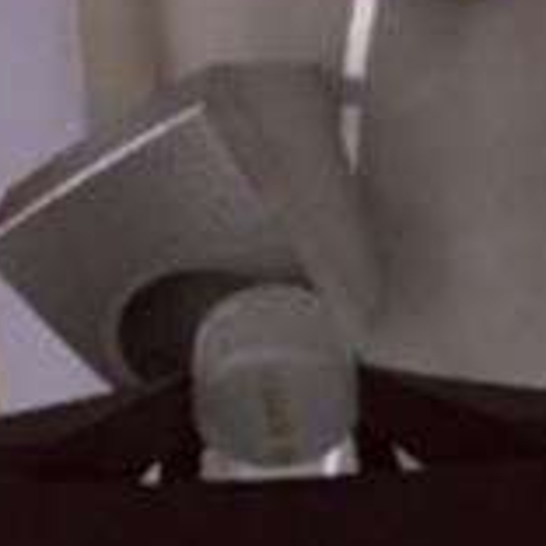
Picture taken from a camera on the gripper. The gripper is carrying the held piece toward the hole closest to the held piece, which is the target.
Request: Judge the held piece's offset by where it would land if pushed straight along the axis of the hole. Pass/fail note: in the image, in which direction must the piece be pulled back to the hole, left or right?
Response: Left

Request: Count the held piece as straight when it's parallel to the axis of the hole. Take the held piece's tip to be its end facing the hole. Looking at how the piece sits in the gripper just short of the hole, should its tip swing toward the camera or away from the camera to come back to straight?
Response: Its tip should swing 4° toward the camera.

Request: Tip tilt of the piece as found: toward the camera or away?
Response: As found, the tip is tilted 4° away from the camera.
